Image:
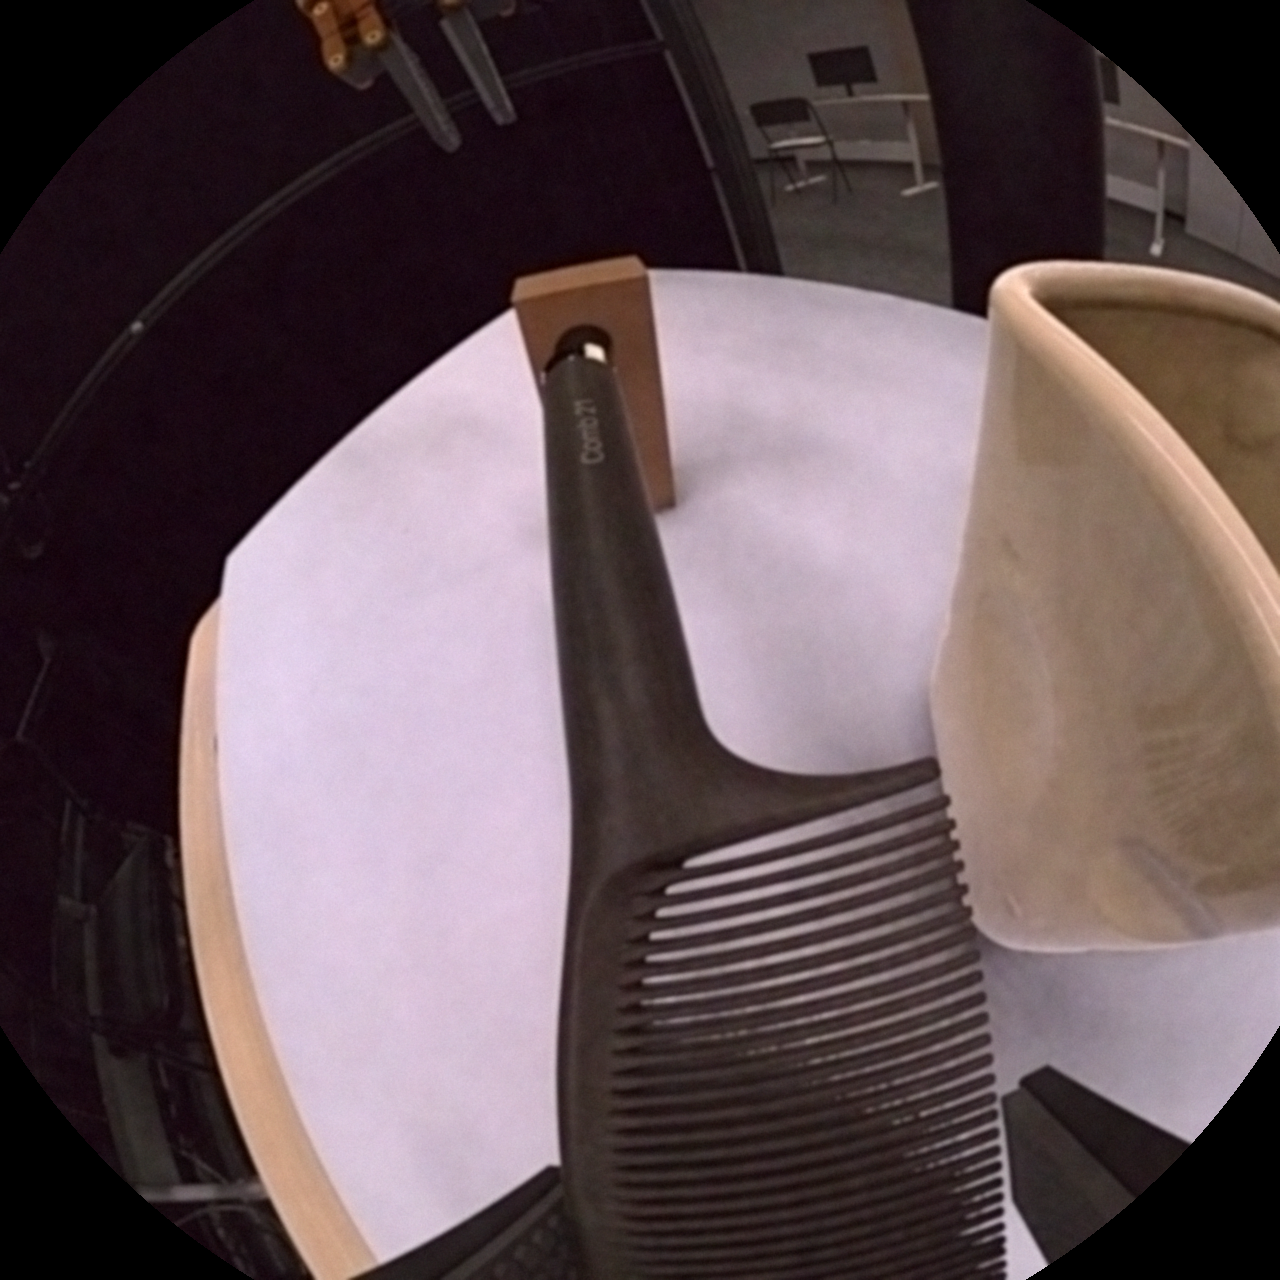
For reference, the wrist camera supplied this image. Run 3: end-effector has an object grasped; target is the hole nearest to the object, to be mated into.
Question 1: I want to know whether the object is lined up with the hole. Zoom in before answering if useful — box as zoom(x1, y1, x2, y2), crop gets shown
zoom(380, 180, 740, 540)
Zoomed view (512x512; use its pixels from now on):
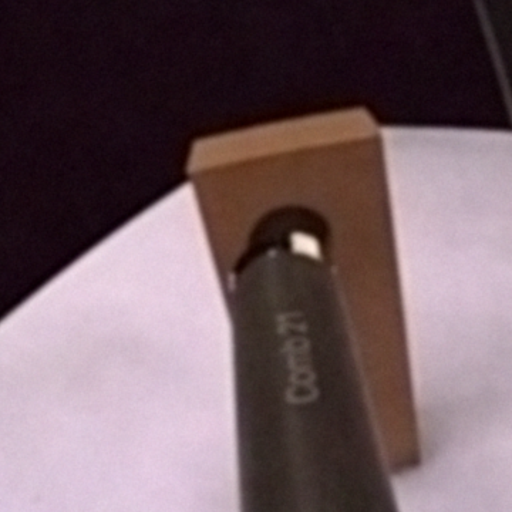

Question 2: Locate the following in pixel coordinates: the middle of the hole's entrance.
(290, 244)

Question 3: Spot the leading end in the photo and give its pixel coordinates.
(282, 274)

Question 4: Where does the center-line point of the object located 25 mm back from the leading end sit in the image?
(293, 349)

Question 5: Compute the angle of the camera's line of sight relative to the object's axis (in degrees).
28

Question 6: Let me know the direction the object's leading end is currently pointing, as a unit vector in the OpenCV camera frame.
[-0.16, -0.84, 0.52]

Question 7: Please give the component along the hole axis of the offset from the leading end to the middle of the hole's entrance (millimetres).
34

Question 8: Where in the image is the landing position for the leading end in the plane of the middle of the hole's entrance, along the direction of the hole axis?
(274, 217)

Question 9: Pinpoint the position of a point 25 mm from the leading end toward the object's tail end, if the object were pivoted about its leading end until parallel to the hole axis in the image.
(290, 337)

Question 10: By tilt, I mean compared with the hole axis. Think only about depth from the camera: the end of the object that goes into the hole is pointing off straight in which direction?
Toward the camera

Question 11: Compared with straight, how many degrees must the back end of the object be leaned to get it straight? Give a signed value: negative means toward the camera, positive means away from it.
-5°

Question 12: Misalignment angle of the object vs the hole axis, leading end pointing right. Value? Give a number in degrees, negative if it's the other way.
0

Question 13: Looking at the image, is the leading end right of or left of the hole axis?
left

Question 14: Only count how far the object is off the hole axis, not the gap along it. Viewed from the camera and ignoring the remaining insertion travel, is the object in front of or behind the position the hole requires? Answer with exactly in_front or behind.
in_front

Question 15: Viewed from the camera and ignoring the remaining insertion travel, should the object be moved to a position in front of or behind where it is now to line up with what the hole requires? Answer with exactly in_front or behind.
behind
